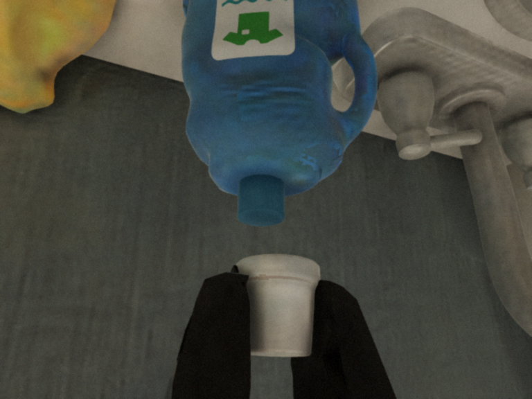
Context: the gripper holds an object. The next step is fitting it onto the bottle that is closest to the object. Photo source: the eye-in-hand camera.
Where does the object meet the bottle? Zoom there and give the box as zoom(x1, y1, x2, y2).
zoom(160, 149, 410, 399)
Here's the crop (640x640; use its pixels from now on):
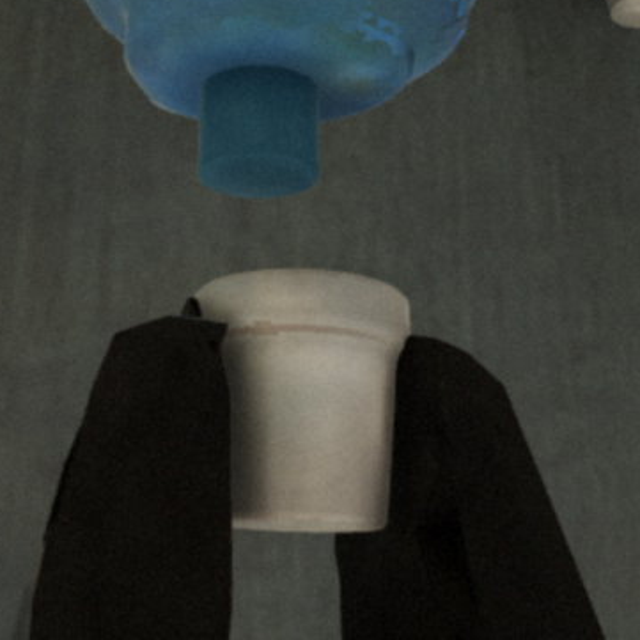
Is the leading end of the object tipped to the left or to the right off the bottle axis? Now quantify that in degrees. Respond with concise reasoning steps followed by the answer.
Leading end at (300, 301)
20 mm back along its center line: (297, 485)
If it were straight, that would be at (300, 486)
The difference has a component of 3.1 px to the left
At about 9.36 px/mm, that's 3.1 / 9.36 = 0.3 mm
Its tail end leans asin(0.3 / 20) = 1° that way, so its leading end points to the right
So: Right, 1°
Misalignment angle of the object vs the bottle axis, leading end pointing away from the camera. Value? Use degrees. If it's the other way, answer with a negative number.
4
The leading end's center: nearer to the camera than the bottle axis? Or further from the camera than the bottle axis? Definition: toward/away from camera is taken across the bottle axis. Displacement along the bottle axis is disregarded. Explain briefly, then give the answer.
Leading end at (300, 301), bottle at (258, 179)
Gap along the axis ≈ 16.1 mm
Pushed straight on, it lands at (301, 172)
Its miss has a component of 7.9 px nearer to the camera
Scale that way ≈ 2.83 px/mm
Offset = 7.9 / 2.83 = 2.8 mm
So: Nearer
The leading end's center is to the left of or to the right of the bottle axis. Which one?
Right
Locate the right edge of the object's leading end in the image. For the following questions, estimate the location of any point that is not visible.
(408, 304)
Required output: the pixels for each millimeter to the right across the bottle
7.9
